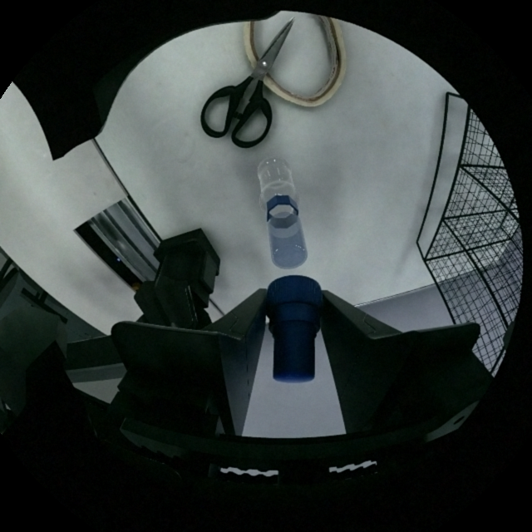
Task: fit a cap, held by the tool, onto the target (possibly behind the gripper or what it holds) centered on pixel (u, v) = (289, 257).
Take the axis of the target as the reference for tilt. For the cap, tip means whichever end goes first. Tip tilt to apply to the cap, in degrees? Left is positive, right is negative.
+6°
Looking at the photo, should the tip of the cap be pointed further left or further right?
It should be pointed further left.
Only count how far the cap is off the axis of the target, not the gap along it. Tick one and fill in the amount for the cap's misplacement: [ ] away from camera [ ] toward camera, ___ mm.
Away from camera, 4 mm
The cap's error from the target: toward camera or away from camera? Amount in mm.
Away from camera, 4 mm.
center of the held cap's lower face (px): [294, 291]
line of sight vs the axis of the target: 48°
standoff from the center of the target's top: 19 mm
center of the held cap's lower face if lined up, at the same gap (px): [294, 286]
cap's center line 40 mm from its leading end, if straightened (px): [304, 368]
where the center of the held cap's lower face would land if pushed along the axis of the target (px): [289, 263]
